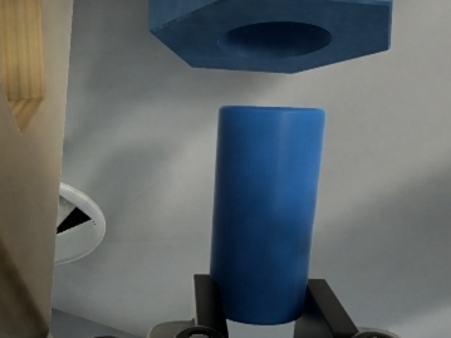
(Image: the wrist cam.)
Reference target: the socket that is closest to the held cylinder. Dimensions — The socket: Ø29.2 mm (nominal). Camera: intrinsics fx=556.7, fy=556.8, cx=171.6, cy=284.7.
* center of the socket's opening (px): (273, 41)
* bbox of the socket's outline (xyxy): [217, 21, 332, 58]
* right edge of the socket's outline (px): (331, 39)
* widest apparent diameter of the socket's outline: 115 px
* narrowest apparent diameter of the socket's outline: 37 px
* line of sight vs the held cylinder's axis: 90 degrees
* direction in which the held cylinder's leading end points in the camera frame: [0.03, -0.95, -0.31]
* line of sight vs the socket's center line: 73 degrees
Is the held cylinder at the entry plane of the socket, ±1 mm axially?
no
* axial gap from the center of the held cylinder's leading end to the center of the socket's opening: 15.9 mm
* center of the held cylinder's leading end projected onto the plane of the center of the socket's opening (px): (274, 44)
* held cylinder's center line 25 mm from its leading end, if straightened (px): (268, 201)
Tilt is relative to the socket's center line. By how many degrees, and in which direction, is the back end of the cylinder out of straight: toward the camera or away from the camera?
12°, away from the camera
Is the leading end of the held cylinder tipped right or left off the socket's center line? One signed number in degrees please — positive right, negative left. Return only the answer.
+3
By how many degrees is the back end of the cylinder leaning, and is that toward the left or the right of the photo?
3°, toward the left.
